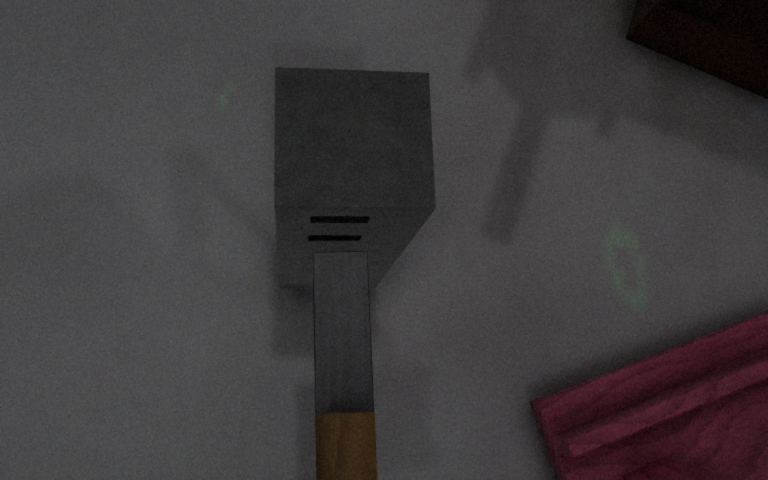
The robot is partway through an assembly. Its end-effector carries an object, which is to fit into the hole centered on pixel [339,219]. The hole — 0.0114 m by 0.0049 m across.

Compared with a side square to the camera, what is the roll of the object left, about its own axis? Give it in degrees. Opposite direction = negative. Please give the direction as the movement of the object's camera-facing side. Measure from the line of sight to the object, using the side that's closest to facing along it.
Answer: -3

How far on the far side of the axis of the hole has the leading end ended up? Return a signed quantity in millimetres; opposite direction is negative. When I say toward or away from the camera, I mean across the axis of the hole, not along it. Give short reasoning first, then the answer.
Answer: Leading end at (339, 252), hole at (339, 219)
Gap along the axis ≈ 7.9 mm
Pushed straight in, it lands at (339, 211)
Its miss has a component of 8.7 px towards the camera
Scale that way ≈ 1.41 px/mm
Offset = 8.7 / 1.41 = 6.2 mm
Answer: -6.2

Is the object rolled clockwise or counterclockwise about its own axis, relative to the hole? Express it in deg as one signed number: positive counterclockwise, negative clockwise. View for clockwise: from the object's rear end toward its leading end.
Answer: +2

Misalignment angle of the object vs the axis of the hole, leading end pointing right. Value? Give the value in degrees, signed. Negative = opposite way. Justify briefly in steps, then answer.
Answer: Leading end at (339, 252)
30 mm back along its center line: (344, 424)
If it were straight, that would be at (342, 424)
The difference has a component of 2.1 px right
At about 5.86 px/mm, that's 2.1 / 5.86 = 0.4 mm
Its rear end leans asin(0.4 / 30) = 1° that way, so its leading end points left
Answer: -1
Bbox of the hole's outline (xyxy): [309, 216, 370, 223]
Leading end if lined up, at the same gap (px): (340, 259)
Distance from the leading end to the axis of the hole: 6.1 mm
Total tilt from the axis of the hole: 1 deg
